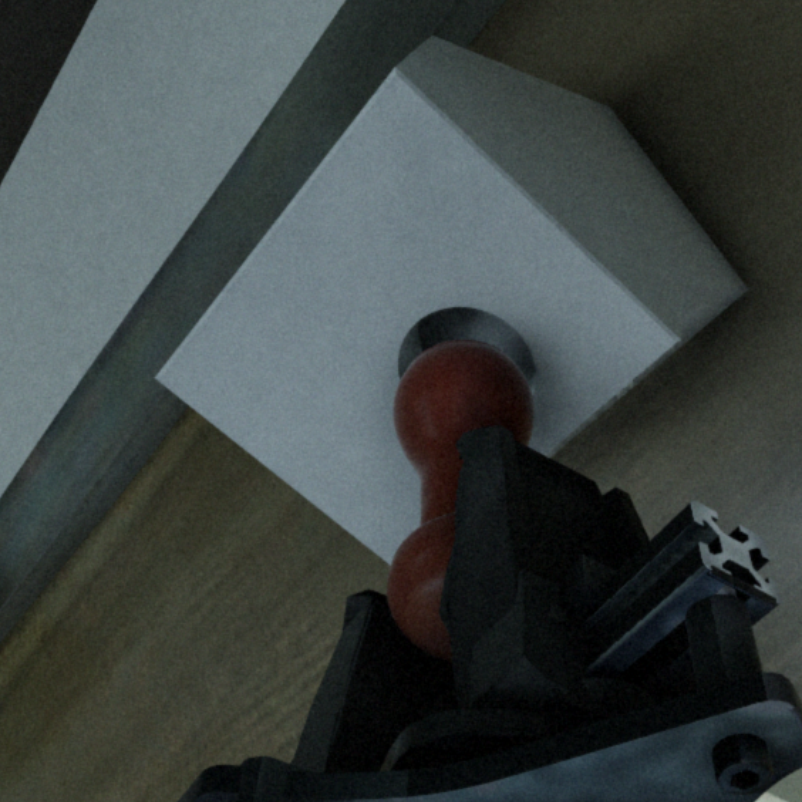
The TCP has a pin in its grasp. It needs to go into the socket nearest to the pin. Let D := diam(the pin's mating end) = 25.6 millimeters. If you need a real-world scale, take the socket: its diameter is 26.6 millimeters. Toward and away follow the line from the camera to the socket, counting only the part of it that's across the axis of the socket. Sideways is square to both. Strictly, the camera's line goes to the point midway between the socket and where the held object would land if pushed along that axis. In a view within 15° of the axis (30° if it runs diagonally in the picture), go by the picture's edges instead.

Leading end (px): x=461, y=384
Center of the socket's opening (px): x=466, y=373
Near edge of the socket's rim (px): x=491, y=313
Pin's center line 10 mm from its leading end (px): x=464, y=421
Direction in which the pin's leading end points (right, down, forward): [-0.06, -0.75, 0.66]
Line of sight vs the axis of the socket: 29.1 deg
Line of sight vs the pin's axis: 41.3 deg
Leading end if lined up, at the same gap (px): x=461, y=383
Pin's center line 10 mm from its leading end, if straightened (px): x=450, y=409
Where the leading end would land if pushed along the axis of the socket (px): x=465, y=373

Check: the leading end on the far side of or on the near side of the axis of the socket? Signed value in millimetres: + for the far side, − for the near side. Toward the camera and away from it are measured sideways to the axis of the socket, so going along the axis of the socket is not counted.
0.2

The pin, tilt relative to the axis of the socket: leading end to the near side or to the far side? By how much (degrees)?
Near side, 8.0 deg

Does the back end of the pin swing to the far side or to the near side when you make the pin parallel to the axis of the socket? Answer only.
Near side

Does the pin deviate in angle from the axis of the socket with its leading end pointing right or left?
Left
